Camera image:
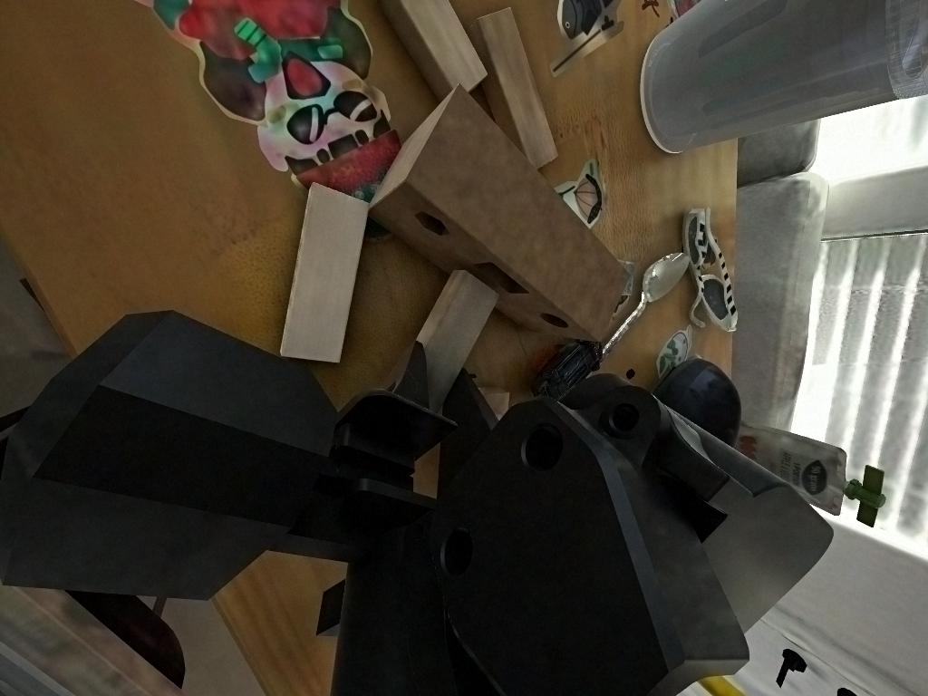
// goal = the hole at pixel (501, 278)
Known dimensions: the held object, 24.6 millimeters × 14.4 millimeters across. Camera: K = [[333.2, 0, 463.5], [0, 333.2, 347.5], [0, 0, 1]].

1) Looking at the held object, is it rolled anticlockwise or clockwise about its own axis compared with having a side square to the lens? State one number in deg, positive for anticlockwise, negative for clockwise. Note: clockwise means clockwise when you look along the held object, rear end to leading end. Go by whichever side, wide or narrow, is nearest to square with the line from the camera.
-26
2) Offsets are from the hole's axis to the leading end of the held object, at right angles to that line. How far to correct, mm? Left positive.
-10.0 mm
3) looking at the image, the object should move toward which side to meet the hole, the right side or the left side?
the right side
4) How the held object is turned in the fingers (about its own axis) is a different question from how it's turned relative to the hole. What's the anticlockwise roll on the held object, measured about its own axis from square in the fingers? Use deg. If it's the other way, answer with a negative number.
0
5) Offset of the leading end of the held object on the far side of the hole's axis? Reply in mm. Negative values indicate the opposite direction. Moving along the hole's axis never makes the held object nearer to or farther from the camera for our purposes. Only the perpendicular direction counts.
13.4
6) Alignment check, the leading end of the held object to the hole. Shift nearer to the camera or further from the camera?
nearer
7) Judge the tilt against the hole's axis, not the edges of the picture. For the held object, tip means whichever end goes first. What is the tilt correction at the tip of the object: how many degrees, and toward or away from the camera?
3° away from the camera
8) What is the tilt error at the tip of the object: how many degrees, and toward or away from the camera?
3° toward the camera
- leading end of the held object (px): [476, 282]
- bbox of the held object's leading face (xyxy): [452, 269, 500, 295]
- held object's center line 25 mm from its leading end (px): [454, 324]
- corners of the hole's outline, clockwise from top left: [471, 264], [491, 261], [530, 293], [509, 293]
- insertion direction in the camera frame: [0.45, -0.89, 0.11]
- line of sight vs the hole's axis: 71°
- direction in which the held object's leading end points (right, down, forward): [0.47, -0.88, 0.05]
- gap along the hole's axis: 3.1 mm
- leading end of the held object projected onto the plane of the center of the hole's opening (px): [479, 277]
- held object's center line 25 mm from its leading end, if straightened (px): [455, 324]
